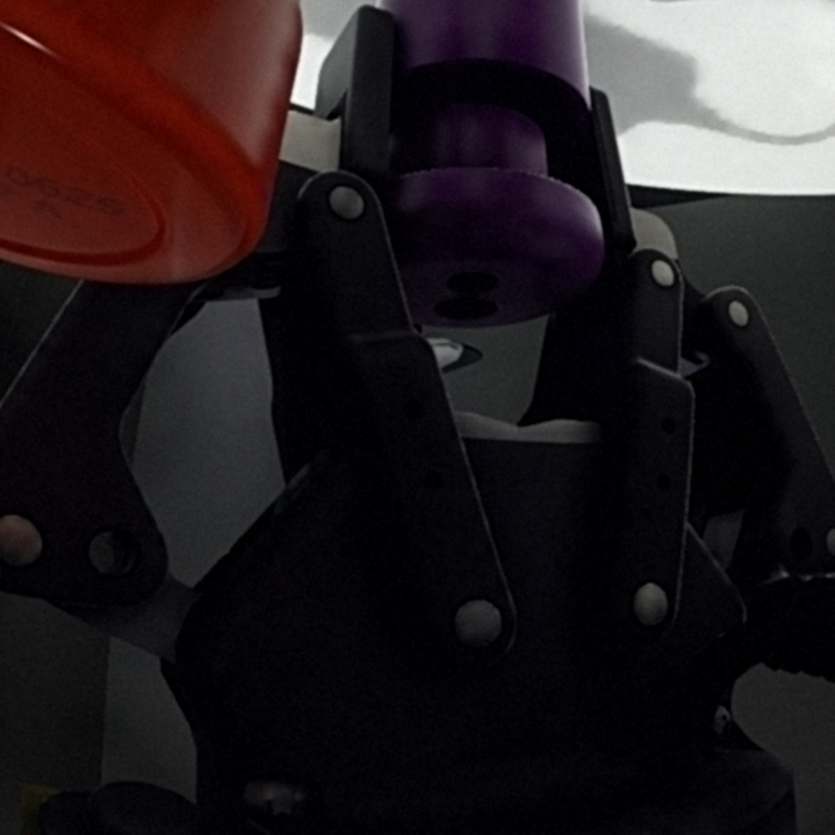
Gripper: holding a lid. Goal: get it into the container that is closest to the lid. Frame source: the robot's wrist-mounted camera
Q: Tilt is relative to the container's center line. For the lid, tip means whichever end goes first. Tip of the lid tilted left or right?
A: Left

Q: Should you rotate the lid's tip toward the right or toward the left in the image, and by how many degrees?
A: Toward the right, 2°

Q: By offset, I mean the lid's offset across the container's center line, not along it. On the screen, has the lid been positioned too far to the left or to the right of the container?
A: It has been positioned too far to the left.

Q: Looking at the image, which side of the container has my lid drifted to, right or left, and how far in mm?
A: Left, 1.7 mm

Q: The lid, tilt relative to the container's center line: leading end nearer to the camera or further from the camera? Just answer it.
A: further

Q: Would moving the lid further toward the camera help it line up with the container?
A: Yes

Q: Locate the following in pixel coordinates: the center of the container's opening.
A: [476, 124]

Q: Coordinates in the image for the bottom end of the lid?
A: [466, 147]

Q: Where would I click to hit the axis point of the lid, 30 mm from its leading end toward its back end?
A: [468, 297]

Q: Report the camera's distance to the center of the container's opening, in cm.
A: 13.7 cm

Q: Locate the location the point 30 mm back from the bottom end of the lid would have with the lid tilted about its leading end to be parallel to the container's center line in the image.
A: [461, 301]

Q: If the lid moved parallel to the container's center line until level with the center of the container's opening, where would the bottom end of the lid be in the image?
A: [467, 130]
